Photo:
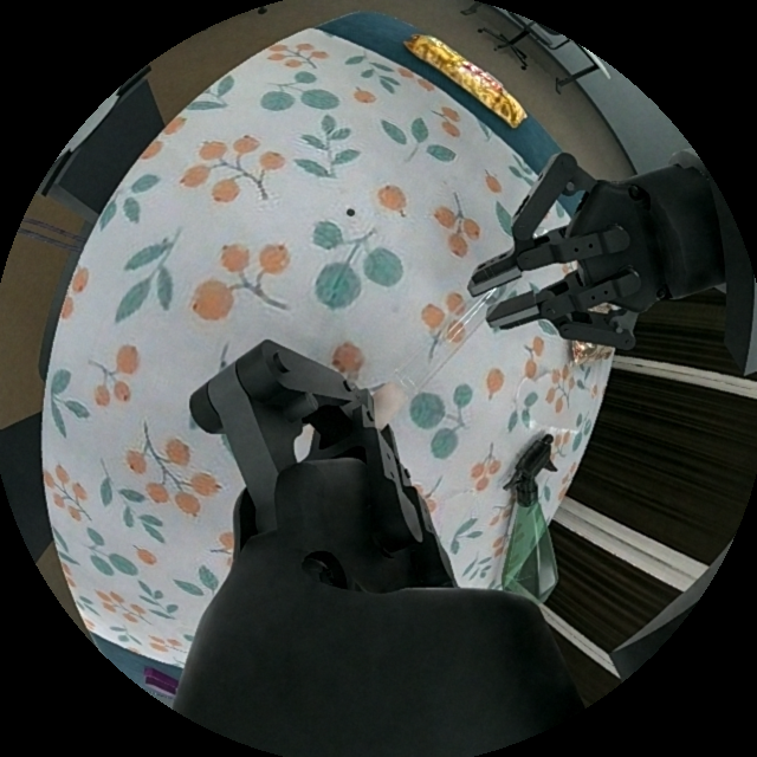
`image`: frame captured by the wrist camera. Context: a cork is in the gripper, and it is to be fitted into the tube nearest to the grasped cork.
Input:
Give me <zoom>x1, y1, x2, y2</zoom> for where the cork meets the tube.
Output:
<zoom>340, 330, 460, 450</zoom>
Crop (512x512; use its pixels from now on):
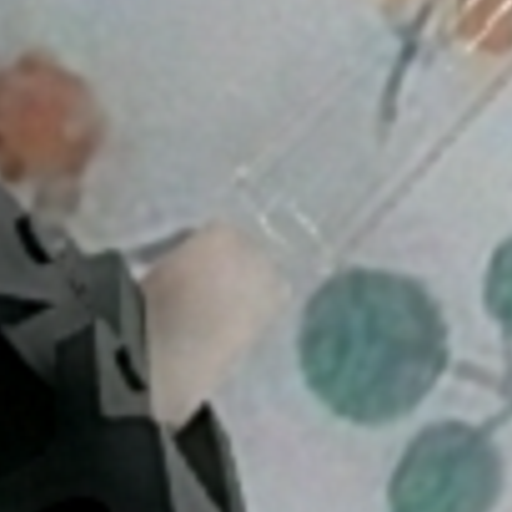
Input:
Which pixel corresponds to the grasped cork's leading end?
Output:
(250, 259)
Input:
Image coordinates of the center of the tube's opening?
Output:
(281, 225)
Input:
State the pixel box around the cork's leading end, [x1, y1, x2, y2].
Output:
[209, 216, 293, 301]
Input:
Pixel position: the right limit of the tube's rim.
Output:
(325, 269)
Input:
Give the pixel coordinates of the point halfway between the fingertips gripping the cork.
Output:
(106, 394)
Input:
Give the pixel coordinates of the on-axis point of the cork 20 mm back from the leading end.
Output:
(150, 358)
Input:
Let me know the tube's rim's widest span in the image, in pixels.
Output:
125 px
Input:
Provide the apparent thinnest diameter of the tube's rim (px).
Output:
28 px
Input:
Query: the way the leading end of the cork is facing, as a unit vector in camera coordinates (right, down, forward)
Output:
[0.70, -0.66, 0.28]
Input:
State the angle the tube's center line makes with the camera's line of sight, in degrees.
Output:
77.0°
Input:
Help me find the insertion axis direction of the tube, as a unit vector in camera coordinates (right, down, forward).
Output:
[0.70, -0.70, 0.17]
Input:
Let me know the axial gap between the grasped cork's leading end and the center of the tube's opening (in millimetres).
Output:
5.8 mm
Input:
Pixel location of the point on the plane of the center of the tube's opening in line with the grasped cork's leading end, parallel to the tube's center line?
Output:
(278, 230)
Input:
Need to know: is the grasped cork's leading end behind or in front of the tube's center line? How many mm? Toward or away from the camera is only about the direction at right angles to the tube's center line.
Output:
Can't tell exactly from this view: somewhere between 1.0 mm in front and 13.0 mm behind. I'd look again from closer, or from another side.
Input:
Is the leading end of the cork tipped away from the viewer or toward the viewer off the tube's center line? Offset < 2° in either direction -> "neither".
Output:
Away
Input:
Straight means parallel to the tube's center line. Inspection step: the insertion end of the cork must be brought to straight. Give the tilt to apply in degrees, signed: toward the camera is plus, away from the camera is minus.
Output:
6.9°
